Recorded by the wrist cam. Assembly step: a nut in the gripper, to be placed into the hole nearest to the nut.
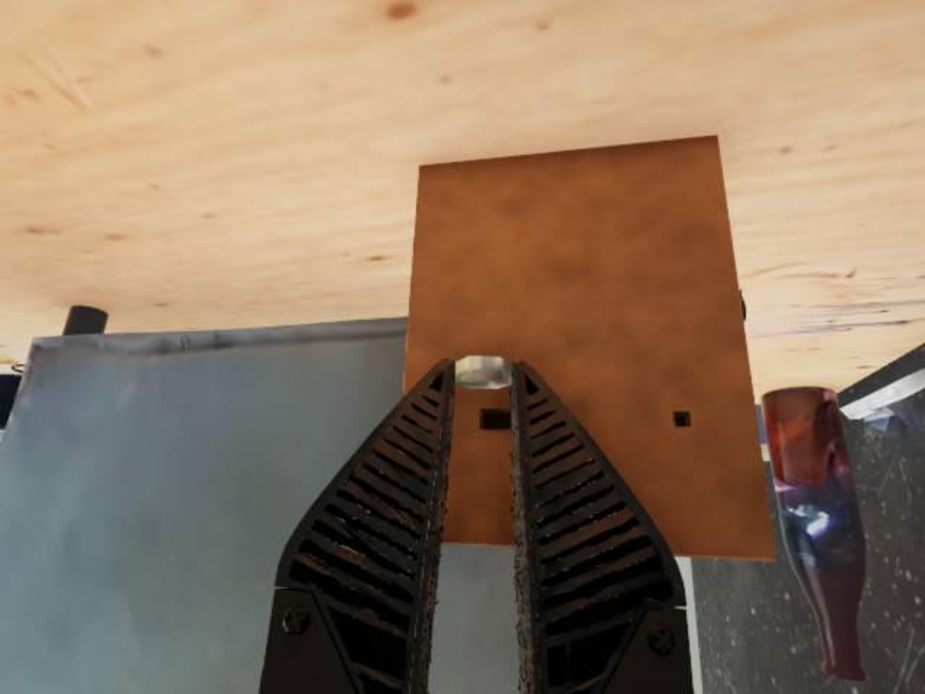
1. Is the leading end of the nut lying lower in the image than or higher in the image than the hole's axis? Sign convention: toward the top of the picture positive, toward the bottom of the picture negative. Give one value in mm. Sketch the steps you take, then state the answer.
Leading end at [483, 378], hole at [502, 418]
Gap along the axis ≈ 34.9 mm
Pushed straight in, it lands at [501, 407]
Its miss has a component of 11.7 px toward the top of the picture
Scale that way ≈ 3.27 px/mm
Offset = 11.7 / 3.27 = 3.6 mm
=> 3.6
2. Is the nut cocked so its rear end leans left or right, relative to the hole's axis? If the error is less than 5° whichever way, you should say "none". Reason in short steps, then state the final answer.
Leading end at [483, 378]
10 mm back along its center line: [484, 368]
If it were straight, that would be at [475, 367]
The difference has a component of 8.2 px right
At about 4.44 px/mm, that's 8.2 / 4.44 = 1.8 mm
Its rear end leans asin(1.8 / 10) = 10° that way, so its leading end points left
=> Right
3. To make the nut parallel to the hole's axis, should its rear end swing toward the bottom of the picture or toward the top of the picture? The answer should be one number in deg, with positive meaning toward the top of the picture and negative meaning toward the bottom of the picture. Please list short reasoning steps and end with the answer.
Leading end at [483, 378]
10 mm back along its center line: [484, 368]
If it were straight, that would be at [475, 367]
The difference has a component of 1.5 px toward the bottom of the picture
At about 4.33 px/mm, that's 1.5 / 4.33 = 0.3 mm
Its rear end leans asin(0.3 / 10) = 2° that way, so its leading end points toward the top of the picture
=> 2
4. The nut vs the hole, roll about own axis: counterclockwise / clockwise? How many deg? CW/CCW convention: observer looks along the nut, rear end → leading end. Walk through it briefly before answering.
Across its leading end, its midline runs from [465, 378] to [500, 379]
Matched to the hole, that would run from [465, 378] to [500, 379]
So it's rolled about 0°
=> 0°
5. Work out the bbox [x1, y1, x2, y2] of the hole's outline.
[479, 408, 526, 429]
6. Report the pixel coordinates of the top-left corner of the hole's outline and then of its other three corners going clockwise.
[479, 408], [526, 408], [526, 429], [479, 428]
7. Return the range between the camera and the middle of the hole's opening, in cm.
15.7 cm
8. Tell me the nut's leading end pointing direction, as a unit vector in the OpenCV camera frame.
[0.02, 0.28, 0.96]
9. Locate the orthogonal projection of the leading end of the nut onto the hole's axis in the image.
[483, 393]
